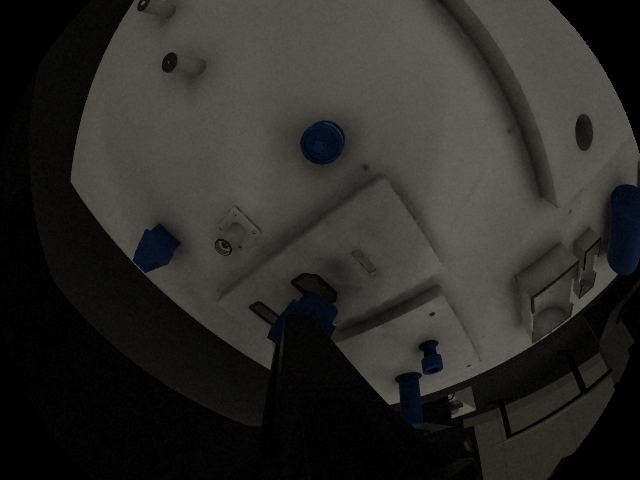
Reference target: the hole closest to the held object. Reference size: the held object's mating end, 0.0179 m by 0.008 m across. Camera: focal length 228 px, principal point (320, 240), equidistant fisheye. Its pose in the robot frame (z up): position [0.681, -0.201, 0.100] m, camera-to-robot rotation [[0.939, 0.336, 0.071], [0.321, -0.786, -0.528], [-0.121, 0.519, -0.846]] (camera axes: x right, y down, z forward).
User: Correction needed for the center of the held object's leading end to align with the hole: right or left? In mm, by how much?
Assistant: left, 3.4 mm
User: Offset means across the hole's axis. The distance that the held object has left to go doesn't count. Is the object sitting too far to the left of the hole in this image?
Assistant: No
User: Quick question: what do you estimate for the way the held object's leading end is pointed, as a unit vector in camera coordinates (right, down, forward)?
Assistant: [0.43, -0.45, 0.78]
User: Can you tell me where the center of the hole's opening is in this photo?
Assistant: (316, 290)
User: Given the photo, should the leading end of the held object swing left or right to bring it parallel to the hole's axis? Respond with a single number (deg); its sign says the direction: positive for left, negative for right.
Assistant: 18.5
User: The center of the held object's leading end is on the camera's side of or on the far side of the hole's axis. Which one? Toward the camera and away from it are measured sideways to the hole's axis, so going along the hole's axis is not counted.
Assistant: far side
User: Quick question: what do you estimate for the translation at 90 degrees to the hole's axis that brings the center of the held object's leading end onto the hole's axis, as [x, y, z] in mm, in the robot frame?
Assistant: [-3.8, 1.9, 0.0]
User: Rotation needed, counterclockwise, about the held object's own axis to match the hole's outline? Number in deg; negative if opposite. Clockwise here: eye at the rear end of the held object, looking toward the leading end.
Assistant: -24.5
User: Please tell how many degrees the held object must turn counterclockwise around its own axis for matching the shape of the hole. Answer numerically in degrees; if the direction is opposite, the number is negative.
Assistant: -24.5
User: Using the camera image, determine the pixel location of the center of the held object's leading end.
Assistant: (321, 303)
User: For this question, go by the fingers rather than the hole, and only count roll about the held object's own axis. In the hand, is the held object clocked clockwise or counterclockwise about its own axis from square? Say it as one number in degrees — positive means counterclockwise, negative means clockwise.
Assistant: -2.0
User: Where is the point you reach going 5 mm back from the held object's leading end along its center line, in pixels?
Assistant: (316, 310)
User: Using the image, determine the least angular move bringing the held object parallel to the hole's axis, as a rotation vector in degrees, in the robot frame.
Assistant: [-5, 18, 0]
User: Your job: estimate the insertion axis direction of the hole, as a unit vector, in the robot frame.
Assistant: [0.00, 0.00, -1.00]
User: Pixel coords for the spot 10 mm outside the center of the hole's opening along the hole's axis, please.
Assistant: (313, 305)
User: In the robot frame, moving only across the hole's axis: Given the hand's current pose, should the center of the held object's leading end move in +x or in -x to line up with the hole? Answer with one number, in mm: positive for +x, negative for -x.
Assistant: -3.8
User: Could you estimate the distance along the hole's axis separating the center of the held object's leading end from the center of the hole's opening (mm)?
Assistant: 5.3 mm
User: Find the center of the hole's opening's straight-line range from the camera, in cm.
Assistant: 10.9 cm
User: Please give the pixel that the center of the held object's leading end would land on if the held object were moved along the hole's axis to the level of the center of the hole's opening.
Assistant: (322, 295)
